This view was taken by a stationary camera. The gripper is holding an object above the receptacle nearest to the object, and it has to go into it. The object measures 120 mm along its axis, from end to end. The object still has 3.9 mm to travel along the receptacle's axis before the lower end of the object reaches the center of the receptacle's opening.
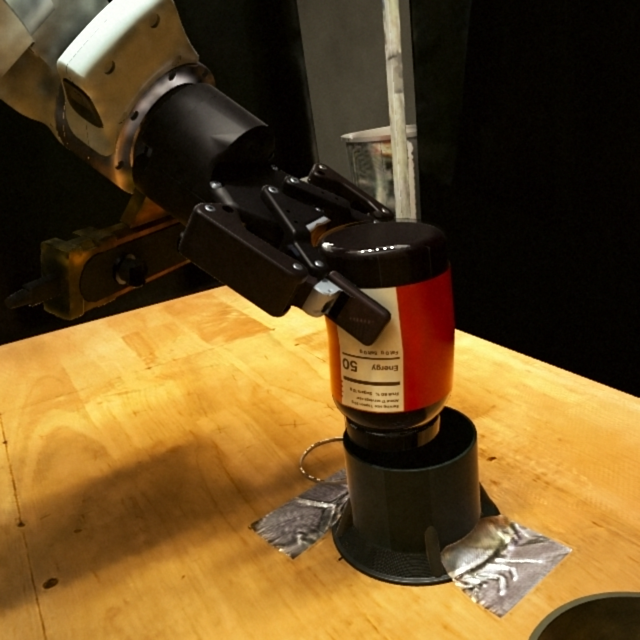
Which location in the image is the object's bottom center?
(392, 426)
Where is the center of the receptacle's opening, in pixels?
(408, 432)
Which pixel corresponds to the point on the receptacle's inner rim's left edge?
(345, 436)
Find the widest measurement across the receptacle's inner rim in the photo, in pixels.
129
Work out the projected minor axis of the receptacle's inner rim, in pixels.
66
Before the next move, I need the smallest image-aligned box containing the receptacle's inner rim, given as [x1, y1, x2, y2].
[345, 402, 473, 469]
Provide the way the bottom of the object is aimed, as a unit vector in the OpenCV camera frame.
[0.10, 0.93, 0.35]
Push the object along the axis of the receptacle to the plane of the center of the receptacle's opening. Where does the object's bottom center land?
(392, 431)
